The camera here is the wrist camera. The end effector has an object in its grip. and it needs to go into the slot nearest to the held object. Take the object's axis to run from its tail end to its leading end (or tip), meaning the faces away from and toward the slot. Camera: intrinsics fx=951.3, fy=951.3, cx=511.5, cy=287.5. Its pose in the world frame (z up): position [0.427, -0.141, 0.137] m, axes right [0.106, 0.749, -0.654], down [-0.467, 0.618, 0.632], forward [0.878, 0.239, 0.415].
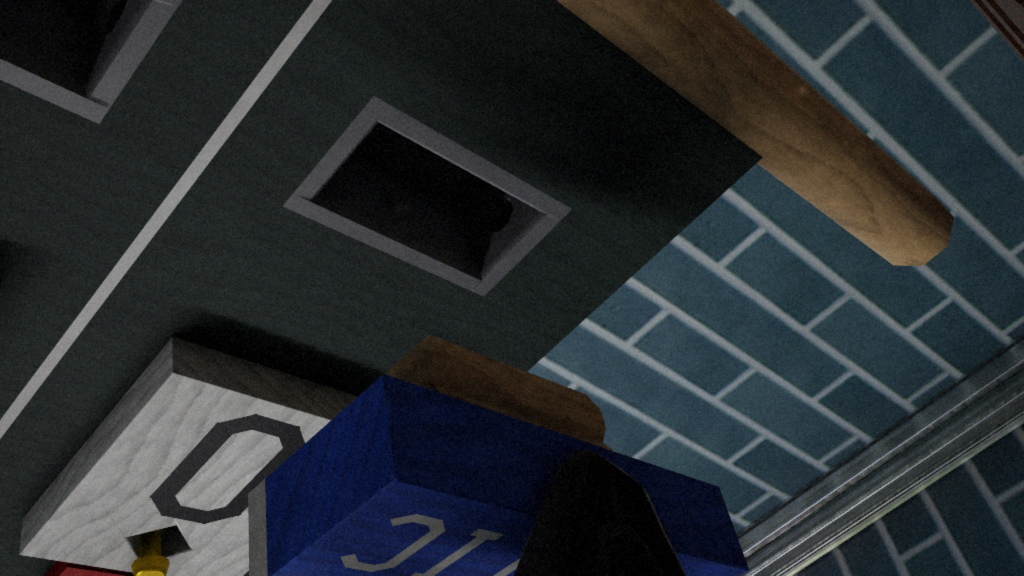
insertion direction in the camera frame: [-0.26, -0.69, 0.67]

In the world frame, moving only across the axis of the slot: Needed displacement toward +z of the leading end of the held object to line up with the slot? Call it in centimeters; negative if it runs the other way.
-0.86

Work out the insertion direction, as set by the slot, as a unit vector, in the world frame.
[0.89, -0.46, 0.01]
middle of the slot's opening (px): (434, 207)
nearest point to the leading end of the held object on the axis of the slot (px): (478, 343)
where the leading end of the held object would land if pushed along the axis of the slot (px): (442, 253)

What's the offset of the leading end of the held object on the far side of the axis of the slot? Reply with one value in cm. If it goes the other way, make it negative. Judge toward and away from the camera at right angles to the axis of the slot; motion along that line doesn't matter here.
1.23
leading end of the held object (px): (484, 388)
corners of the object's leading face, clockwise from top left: (368, 383), (428, 330), (589, 392), (530, 436)
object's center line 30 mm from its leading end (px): (516, 545)

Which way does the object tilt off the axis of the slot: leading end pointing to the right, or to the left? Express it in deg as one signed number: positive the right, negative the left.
5

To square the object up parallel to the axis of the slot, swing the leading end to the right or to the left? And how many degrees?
left, 5°

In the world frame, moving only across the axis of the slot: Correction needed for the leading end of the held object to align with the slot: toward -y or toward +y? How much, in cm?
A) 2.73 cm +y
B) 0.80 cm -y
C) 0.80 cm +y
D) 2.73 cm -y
B
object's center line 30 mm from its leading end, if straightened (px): (530, 536)
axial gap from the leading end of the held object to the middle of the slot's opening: 3.56 cm

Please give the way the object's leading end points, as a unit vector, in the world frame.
[0.89, -0.45, -0.09]

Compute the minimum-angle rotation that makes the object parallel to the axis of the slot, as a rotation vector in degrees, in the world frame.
[-3, -5, 0]

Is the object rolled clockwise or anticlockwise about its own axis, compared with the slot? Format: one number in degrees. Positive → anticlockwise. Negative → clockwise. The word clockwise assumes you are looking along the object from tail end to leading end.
1

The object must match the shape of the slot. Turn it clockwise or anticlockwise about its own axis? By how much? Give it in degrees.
clockwise, 1°

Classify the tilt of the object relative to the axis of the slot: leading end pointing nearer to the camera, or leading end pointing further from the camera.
nearer
